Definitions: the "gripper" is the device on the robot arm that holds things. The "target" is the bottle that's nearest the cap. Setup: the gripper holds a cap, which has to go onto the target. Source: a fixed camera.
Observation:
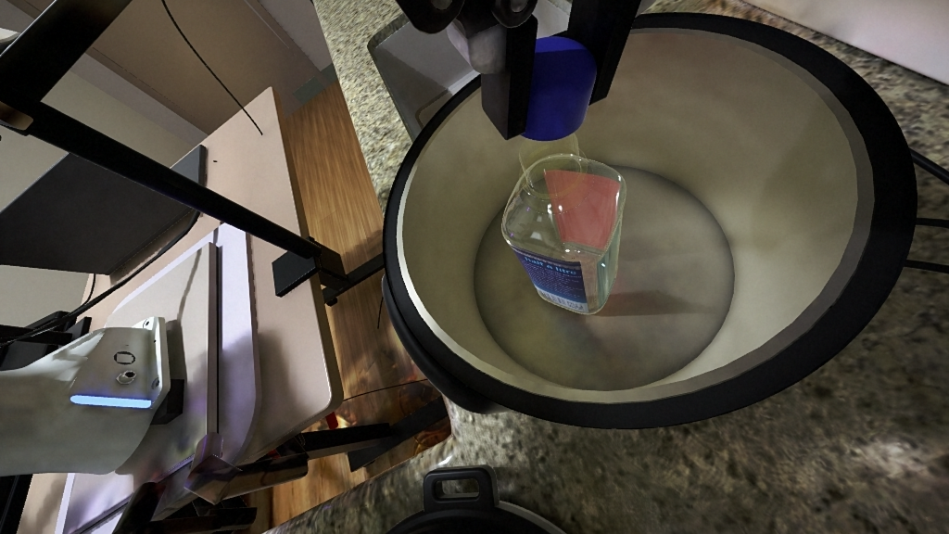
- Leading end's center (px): (544, 111)
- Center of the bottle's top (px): (547, 148)
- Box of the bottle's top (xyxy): [518, 126, 577, 172]
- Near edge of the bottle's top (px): (552, 171)
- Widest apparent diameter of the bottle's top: 62 px
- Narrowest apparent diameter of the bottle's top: 44 px
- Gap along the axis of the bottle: 16.2 mm
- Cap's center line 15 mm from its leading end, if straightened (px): (537, 76)
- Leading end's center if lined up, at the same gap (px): (540, 119)
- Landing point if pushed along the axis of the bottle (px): (550, 140)
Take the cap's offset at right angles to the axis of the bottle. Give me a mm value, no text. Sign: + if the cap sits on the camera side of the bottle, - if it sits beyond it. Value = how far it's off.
-3.8
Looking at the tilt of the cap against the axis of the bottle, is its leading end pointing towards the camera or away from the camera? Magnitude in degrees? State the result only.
2.8° away
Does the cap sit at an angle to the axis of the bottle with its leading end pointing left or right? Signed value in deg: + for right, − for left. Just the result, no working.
-16.2
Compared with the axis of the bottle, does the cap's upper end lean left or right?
Right
